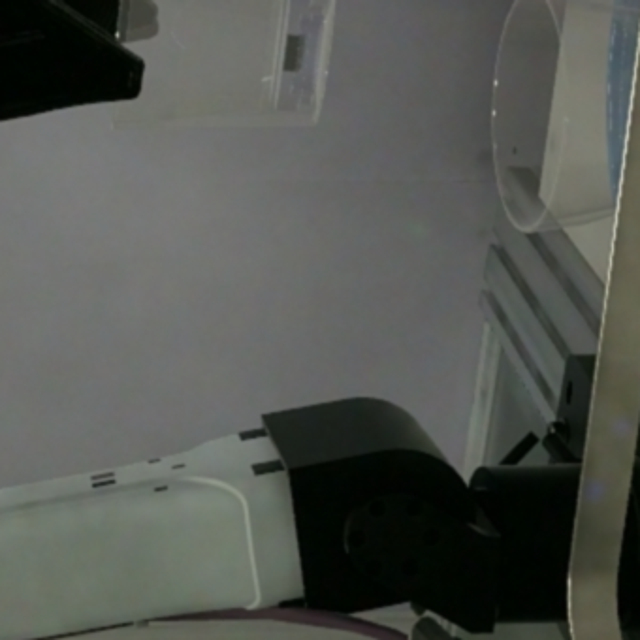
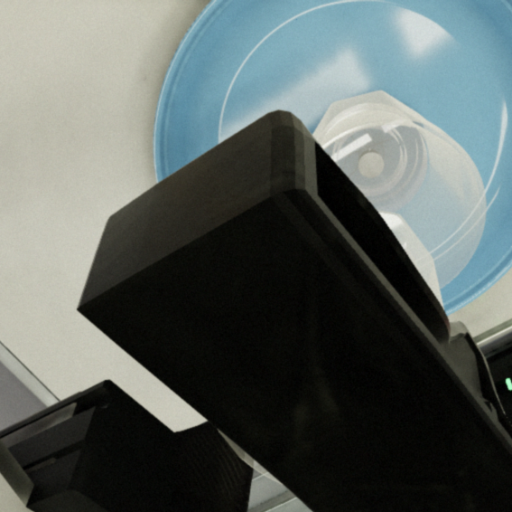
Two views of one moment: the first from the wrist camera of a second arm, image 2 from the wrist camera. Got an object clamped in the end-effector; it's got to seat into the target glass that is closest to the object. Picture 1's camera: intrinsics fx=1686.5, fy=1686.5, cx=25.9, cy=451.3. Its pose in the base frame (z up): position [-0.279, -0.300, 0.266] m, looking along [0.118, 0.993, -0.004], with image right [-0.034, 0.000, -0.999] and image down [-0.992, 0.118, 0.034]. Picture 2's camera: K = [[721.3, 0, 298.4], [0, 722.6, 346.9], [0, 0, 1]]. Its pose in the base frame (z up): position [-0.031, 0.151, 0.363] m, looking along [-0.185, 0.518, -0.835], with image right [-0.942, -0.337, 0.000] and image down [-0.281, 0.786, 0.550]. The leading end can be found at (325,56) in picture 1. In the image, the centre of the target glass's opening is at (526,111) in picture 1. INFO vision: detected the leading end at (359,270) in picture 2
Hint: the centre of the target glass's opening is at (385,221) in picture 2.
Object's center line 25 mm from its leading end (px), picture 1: (250,49)
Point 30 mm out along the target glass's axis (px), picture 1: (437,114)
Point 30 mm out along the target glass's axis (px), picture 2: (393,253)
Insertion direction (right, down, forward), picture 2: [0.00, -0.55, 0.84]
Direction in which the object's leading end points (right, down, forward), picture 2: [0.17, -0.55, 0.81]
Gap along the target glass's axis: 0.068 m
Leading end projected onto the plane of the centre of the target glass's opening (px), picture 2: (347,191)
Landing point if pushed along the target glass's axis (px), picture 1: (528,49)
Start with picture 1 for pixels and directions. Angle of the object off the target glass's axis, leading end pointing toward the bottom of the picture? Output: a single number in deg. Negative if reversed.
7
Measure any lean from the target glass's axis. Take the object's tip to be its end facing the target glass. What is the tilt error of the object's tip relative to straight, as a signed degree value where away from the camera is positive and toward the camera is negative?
-7°
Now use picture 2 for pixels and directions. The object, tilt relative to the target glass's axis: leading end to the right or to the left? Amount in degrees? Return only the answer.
10 deg right
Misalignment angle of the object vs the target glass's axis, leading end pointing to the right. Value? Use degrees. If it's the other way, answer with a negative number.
10
